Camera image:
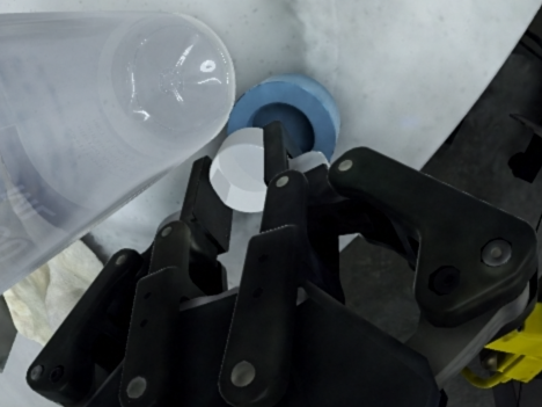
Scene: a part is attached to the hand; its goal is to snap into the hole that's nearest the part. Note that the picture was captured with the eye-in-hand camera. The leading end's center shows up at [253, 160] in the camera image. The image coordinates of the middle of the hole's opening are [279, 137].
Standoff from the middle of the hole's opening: 9 mm
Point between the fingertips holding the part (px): [249, 158]
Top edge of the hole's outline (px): [280, 102]
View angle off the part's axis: 24.9 degrees
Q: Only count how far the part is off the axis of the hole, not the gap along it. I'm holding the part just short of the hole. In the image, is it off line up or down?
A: down
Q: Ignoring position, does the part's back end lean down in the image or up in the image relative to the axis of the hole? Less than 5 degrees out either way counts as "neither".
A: neither
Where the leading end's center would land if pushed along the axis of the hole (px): [259, 153]
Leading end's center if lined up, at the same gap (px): [274, 144]
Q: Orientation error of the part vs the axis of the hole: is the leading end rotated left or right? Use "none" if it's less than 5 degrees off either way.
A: Left
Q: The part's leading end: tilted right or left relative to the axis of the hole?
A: Left
